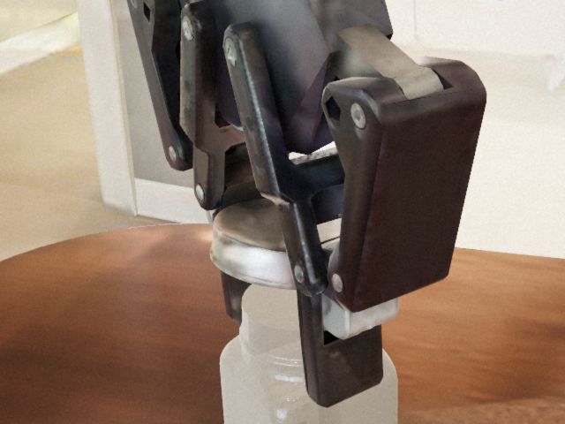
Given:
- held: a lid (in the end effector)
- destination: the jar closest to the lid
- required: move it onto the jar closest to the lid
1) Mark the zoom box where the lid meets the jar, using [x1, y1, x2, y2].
[120, 124, 420, 424]
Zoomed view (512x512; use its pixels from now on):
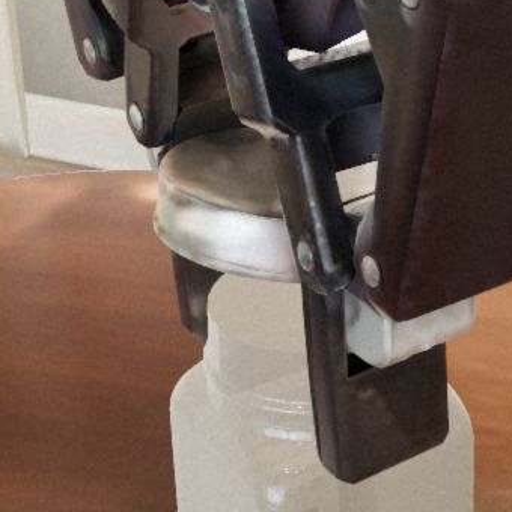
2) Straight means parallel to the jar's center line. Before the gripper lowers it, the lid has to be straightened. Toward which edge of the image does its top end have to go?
Left
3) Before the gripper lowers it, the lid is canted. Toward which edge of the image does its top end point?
Right
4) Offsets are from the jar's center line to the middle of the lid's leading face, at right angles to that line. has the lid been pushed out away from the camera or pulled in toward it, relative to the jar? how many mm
pulled in toward the camera, 4 mm
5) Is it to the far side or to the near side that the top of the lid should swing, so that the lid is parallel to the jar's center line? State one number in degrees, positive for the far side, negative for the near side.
-6
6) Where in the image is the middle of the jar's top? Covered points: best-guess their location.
(313, 295)
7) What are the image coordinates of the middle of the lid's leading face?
(290, 229)
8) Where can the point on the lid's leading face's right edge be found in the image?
(426, 236)
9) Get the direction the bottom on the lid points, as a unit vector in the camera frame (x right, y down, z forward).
[-0.06, 0.94, 0.34]
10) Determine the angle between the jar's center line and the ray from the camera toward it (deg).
59°
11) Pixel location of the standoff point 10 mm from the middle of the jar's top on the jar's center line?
(311, 244)
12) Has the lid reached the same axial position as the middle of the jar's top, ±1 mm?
no
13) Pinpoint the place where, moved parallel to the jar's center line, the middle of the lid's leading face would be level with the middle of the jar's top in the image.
(294, 307)
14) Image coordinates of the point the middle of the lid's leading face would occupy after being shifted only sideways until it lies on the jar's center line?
(309, 218)
